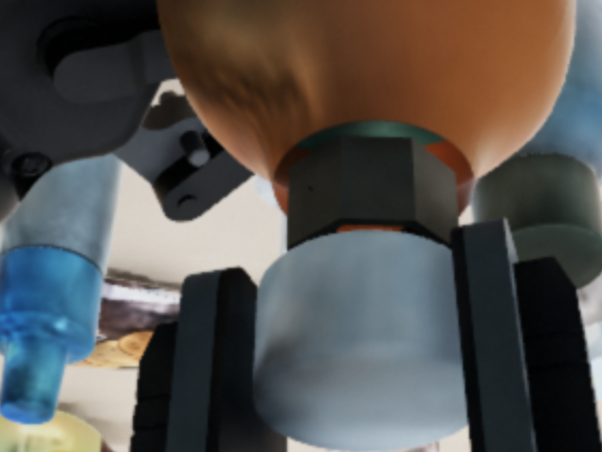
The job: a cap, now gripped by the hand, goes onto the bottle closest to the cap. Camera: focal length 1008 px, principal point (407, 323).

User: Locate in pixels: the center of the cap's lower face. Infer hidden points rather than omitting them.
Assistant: (368, 292)
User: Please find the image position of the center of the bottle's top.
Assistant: (372, 270)
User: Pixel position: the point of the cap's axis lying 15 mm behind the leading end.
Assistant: (371, 392)
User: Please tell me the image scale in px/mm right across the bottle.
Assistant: 7.5
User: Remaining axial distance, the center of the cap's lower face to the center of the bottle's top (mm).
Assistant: 2 mm
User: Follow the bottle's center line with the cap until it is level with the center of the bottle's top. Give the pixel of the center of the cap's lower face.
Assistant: (368, 280)
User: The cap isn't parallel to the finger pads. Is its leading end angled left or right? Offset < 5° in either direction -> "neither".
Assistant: neither
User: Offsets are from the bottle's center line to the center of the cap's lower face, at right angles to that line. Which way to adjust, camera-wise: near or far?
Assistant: Near.
